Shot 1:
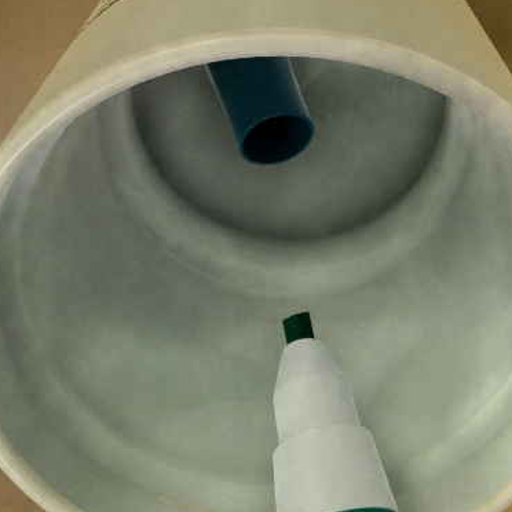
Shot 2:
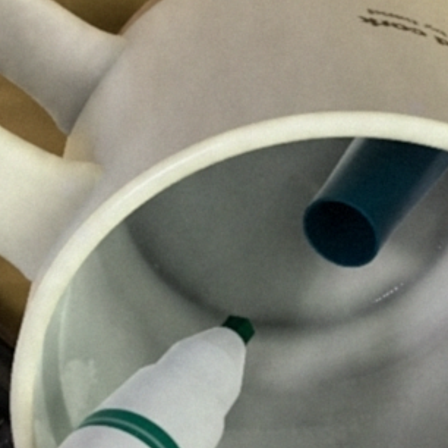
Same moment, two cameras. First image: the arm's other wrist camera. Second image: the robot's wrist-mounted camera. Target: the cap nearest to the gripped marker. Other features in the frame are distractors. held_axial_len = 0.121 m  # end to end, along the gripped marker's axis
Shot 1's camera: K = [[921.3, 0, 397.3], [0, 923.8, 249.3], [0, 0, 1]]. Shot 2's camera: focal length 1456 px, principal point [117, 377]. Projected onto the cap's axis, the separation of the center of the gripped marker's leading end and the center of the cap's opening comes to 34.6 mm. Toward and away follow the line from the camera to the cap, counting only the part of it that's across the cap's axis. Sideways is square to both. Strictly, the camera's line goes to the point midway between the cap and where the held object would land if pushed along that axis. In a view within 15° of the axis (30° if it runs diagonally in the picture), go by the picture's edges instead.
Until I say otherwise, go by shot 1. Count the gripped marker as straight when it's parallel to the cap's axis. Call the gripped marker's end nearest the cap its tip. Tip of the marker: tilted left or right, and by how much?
Right by 7°
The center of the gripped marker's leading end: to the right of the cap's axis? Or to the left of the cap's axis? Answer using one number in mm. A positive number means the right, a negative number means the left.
-7.1
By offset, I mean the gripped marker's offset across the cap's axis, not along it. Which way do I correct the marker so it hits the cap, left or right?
right
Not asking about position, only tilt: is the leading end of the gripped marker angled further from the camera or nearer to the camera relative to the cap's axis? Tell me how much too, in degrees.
4° further
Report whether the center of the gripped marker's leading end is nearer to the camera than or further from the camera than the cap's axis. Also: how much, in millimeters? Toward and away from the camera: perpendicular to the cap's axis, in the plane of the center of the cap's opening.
0.2 mm further
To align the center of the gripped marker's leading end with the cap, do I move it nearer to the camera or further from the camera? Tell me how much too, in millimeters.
0.2 mm nearer
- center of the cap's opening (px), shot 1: [276, 139]
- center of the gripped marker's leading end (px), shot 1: [297, 311]
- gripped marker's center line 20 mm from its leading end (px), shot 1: [319, 420]
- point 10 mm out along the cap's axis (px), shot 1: [293, 181]
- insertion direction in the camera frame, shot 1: [-0.35, -0.80, 0.48]
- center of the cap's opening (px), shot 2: [340, 233]
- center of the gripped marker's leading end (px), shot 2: [241, 320]
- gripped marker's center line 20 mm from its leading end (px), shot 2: [184, 391]
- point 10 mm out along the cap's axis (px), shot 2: [315, 266]
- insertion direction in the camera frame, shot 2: [0.51, -0.61, 0.60]
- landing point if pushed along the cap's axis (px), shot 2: [336, 198]
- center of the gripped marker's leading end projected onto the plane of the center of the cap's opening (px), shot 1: [240, 153]
